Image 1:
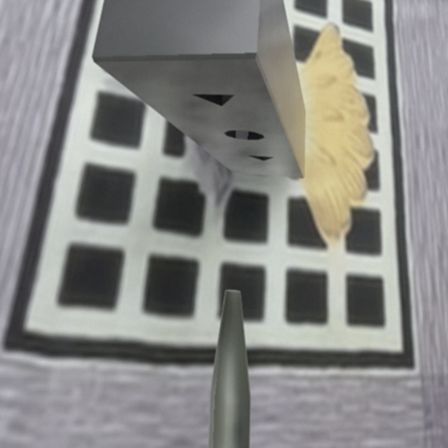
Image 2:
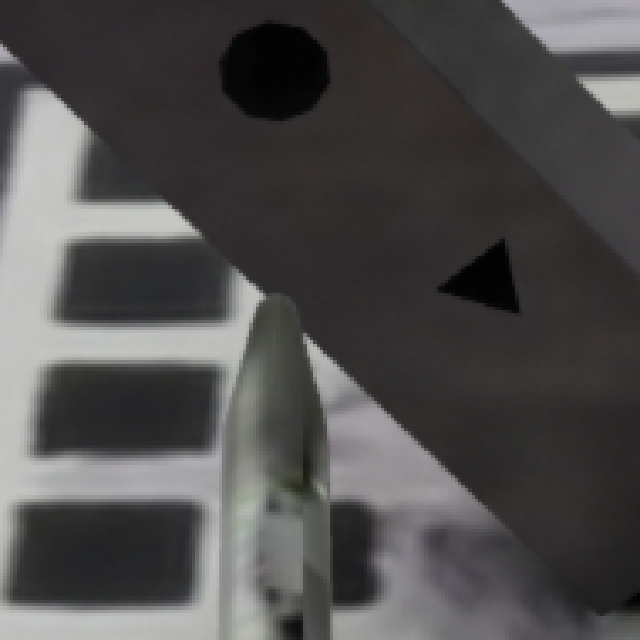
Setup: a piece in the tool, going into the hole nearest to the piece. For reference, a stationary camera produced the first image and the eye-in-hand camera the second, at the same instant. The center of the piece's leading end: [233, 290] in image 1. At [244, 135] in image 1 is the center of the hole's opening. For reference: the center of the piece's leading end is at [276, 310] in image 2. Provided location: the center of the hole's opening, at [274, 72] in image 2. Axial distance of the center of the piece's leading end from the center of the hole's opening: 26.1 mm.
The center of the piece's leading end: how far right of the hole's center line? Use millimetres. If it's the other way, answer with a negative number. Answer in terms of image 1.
0.0

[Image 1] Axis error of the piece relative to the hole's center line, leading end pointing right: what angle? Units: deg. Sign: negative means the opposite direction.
-2

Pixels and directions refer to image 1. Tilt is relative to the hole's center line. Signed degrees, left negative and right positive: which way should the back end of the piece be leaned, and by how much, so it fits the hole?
-2°

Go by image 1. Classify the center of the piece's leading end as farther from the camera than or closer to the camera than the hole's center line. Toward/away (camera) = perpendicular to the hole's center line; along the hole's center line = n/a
Farther
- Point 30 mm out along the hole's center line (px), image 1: [231, 320]
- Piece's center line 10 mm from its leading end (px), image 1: [230, 360]
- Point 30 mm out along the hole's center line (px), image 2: [247, 305]
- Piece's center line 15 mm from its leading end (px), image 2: [271, 441]
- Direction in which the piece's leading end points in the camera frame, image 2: [0.08, -0.60, 0.79]
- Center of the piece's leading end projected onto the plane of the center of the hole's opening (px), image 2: [298, 108]
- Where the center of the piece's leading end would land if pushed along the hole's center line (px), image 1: [243, 138]

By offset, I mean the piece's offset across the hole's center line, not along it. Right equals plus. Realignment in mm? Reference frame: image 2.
-1.8 mm

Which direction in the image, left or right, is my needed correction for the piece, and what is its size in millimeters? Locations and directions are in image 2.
Left, 1.8 mm
